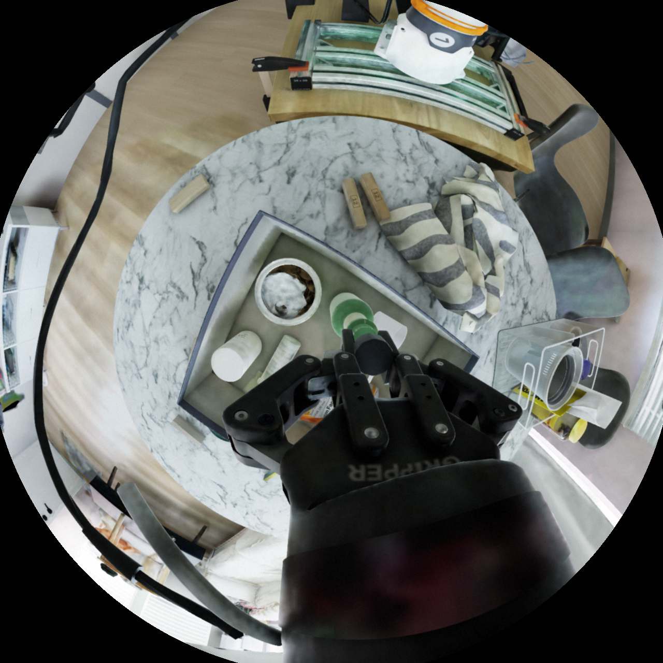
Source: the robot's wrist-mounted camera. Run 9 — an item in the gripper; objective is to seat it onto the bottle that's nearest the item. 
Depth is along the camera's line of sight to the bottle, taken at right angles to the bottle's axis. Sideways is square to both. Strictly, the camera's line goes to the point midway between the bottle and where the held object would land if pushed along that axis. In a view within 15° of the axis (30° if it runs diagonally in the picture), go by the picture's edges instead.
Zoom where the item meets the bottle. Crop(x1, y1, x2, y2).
crop(320, 300, 420, 400)
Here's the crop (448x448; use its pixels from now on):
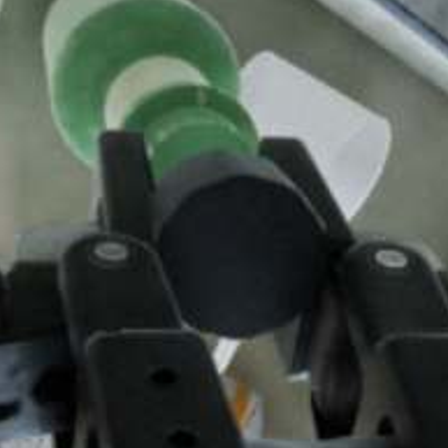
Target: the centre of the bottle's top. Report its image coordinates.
(202, 180)
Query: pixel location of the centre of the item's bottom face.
(222, 226)
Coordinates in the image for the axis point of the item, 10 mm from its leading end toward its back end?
(234, 250)
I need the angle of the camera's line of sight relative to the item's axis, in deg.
21°
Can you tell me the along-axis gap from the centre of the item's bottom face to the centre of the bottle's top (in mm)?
37 mm
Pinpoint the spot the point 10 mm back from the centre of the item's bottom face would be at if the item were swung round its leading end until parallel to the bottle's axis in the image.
(235, 249)
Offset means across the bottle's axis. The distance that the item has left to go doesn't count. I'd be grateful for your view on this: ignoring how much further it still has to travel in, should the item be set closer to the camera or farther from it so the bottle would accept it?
farther
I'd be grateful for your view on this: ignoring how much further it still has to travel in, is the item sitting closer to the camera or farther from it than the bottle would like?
closer
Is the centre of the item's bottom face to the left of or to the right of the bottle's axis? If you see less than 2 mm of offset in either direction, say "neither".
neither
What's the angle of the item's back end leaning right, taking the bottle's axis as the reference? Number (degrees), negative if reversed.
-1
